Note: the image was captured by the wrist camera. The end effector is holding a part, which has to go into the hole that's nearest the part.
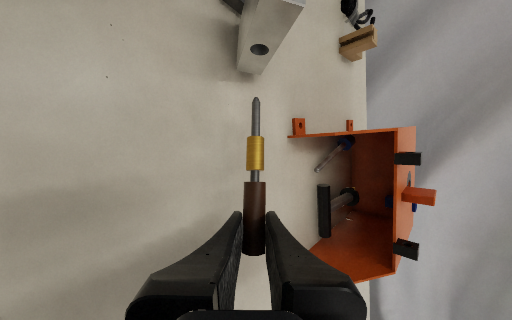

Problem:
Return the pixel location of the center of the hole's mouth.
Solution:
x=259, y=49

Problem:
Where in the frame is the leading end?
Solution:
x=256, y=97

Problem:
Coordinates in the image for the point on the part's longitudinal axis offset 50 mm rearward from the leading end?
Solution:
x=255, y=168

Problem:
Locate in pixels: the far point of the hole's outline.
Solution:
x=259, y=55

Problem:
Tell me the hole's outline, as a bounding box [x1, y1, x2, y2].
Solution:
[250, 43, 268, 55]

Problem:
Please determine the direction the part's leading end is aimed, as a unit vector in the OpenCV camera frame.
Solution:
[0.02, -0.99, 0.16]

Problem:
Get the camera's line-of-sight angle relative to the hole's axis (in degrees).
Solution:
58°

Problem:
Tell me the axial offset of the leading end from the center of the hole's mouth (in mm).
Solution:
34.1 mm

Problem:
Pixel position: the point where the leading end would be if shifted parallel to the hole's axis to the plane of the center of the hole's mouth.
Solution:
x=259, y=49

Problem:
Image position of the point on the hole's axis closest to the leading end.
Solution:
x=256, y=97

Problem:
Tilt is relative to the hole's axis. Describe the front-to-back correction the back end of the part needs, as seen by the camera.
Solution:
Leaning away from the camera

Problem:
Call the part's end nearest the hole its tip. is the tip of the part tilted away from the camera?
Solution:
yes
